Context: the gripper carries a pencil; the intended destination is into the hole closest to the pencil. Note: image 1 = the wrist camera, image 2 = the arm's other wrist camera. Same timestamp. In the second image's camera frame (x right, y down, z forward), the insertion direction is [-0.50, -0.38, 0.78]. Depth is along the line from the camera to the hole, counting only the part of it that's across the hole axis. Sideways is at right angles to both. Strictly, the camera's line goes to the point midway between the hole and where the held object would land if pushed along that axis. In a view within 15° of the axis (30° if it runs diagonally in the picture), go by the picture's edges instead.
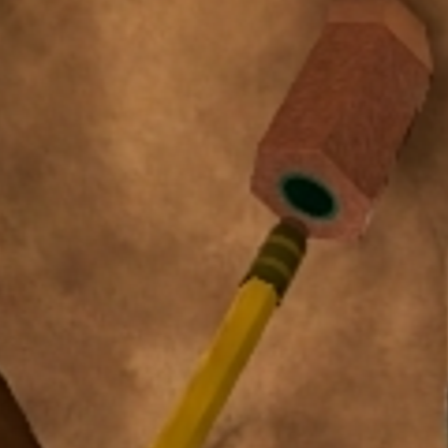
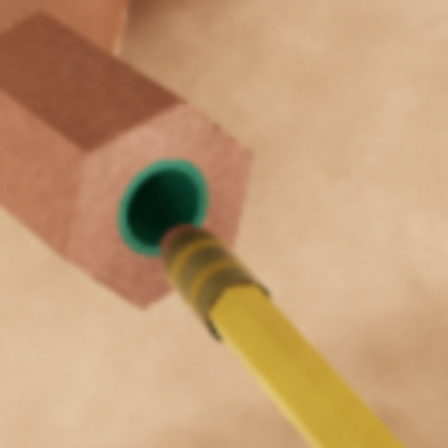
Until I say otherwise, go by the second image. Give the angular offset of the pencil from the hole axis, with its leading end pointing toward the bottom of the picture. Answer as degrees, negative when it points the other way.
-7
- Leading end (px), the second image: (180, 244)
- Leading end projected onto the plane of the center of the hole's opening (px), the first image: (315, 189)
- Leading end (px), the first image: (295, 227)
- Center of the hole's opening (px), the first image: (308, 197)
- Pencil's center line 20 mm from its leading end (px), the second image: (247, 321)
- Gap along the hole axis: 9.8 mm
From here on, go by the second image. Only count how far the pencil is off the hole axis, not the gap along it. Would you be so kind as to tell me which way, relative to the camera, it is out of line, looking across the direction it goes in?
Toward the camera
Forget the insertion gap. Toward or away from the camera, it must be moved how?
Away from the camera
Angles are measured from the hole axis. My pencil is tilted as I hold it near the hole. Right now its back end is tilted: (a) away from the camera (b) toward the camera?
b
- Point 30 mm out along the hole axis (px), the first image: (243, 317)
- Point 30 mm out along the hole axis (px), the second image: (298, 306)
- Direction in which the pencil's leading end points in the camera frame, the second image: [-0.36, -0.43, 0.83]
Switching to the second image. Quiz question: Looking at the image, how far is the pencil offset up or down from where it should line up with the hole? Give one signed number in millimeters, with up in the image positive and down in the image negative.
-2.3 mm
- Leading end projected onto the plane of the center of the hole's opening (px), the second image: (140, 214)
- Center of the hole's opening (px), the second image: (163, 208)
